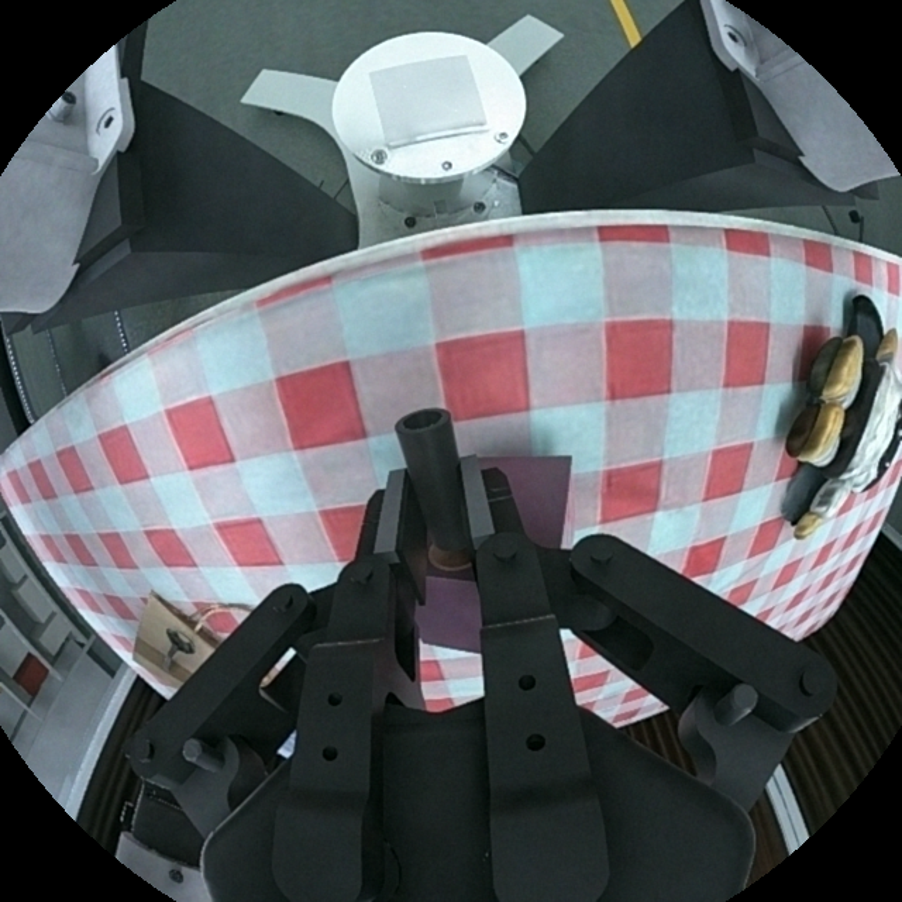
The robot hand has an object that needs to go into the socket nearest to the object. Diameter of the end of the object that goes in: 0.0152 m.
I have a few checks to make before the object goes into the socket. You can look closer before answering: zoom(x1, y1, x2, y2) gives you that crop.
zoom(340, 410, 580, 650)
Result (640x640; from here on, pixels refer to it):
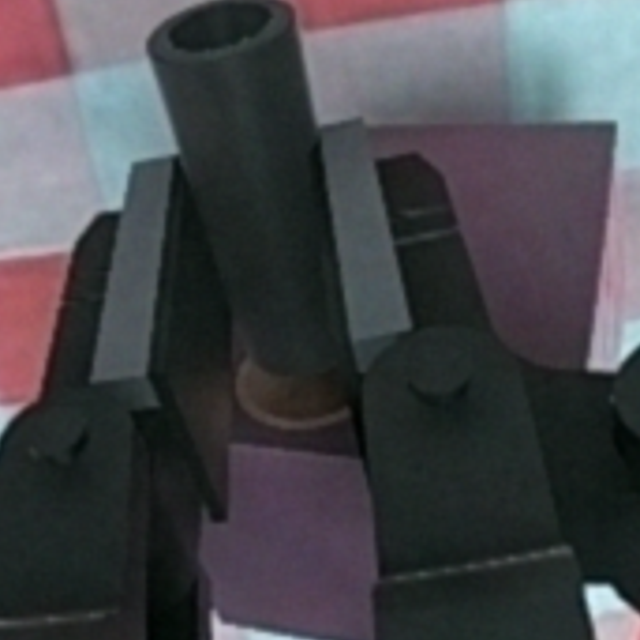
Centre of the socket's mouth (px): (311, 372)
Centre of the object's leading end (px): (301, 342)
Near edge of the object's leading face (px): (311, 379)
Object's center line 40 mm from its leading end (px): (229, 64)
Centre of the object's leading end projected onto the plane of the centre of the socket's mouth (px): (309, 373)
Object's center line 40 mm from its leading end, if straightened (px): (225, 58)
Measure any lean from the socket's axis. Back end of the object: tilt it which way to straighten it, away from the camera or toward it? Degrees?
Away from the camera, 3°
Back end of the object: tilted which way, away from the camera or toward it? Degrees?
Toward the camera, 3°
